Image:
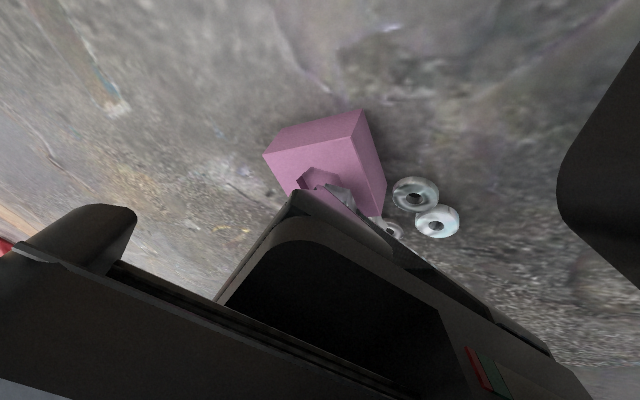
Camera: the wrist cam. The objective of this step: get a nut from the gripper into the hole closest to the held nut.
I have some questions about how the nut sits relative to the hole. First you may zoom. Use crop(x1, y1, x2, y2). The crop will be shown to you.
crop(280, 140, 430, 290)
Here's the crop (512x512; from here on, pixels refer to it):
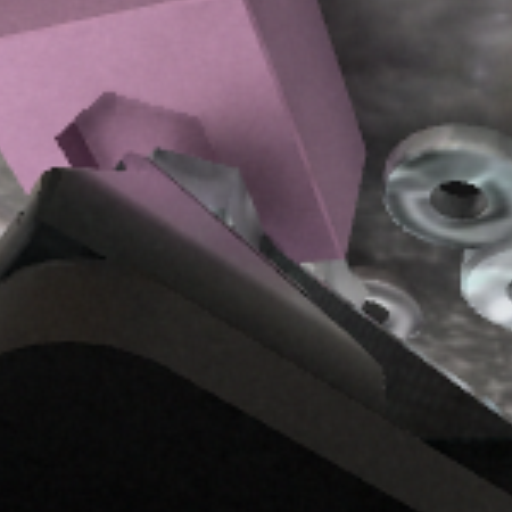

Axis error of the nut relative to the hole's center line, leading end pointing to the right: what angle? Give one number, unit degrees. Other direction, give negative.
-1
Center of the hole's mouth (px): (141, 163)
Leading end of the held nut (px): (187, 207)
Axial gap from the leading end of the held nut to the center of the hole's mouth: 2.7 mm
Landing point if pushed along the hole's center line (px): (192, 193)
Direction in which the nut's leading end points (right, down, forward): [0.25, -0.64, 0.73]
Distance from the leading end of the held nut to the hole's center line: 8.3 mm
